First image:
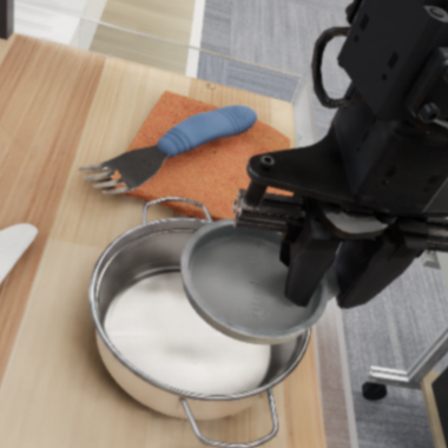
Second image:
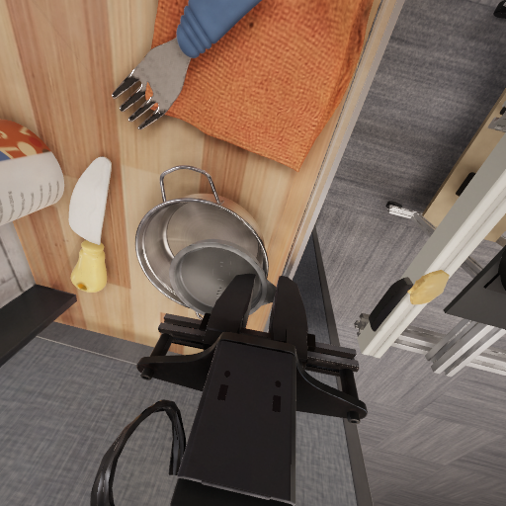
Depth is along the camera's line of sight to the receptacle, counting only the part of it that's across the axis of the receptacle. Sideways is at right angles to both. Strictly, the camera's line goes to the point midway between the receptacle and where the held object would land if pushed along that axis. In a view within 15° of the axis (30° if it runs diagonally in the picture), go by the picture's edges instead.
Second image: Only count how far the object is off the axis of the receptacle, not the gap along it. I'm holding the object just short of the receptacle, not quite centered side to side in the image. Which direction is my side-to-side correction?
Leftward.
